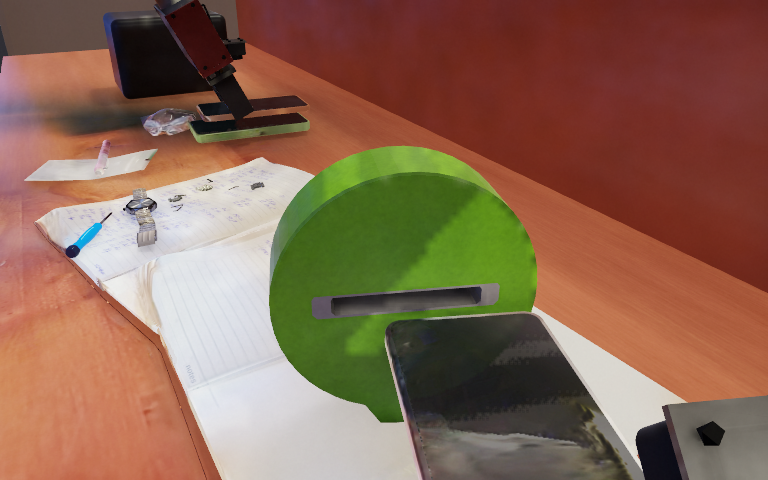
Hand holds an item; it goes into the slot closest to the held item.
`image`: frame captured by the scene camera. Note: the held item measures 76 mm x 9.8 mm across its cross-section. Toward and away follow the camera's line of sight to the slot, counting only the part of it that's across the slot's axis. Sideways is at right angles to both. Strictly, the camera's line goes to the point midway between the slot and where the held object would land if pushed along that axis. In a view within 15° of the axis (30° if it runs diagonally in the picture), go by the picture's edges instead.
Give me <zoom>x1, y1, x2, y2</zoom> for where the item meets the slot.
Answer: <zoom>360, 100, 740, 480</zoom>
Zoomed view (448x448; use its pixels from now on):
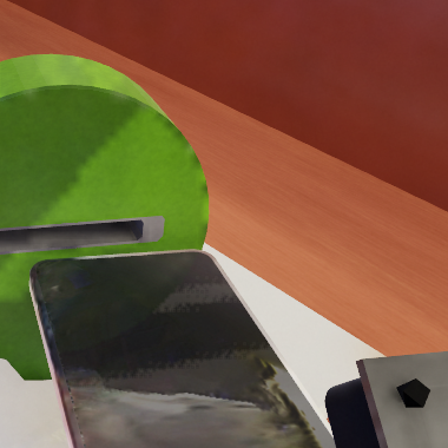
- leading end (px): [118, 262]
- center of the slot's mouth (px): [55, 237]
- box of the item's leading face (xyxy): [36, 247, 200, 278]
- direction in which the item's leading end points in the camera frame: [-0.14, -0.43, 0.89]

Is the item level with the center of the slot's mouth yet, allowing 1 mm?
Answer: no
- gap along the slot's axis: 20.2 mm
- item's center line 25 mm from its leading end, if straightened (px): [136, 299]
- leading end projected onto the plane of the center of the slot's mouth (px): [106, 236]

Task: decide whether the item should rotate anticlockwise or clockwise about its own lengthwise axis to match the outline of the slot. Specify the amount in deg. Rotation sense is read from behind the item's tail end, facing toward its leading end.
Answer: 1° anticlockwise

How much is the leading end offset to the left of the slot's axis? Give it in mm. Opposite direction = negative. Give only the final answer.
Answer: -20.0

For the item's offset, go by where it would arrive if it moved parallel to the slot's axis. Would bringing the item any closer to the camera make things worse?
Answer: No

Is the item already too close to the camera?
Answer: No

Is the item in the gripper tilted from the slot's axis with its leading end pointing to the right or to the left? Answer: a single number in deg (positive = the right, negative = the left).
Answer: 0

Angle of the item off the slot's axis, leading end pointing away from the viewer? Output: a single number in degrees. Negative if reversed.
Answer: 1
